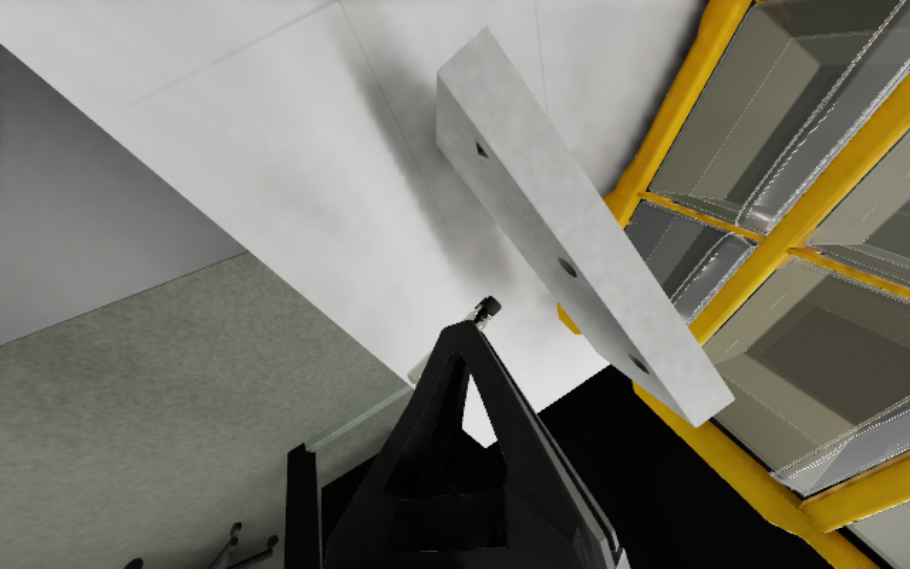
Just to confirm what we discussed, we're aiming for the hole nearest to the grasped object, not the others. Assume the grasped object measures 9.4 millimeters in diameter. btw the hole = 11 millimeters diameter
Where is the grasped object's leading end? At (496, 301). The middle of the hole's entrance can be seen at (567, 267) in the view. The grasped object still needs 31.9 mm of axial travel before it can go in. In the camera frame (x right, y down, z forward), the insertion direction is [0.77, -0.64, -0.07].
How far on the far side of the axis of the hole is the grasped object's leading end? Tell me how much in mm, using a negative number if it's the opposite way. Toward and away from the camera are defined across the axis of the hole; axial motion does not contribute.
+4.2
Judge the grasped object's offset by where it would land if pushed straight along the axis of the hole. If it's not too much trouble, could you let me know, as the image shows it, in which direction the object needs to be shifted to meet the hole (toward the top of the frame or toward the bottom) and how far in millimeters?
Toward the bottom of the frame, 7.8 mm
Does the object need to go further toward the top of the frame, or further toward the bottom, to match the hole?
Further toward the bottom
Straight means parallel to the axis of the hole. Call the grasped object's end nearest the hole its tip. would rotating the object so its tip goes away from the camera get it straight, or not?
no
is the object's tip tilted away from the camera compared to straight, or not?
yes
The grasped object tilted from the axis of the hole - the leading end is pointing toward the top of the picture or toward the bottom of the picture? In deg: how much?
5° up
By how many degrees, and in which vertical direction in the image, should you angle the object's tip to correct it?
5° down
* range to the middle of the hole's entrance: 12.6 cm
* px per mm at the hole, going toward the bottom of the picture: 2.4
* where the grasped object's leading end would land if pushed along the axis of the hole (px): (552, 255)
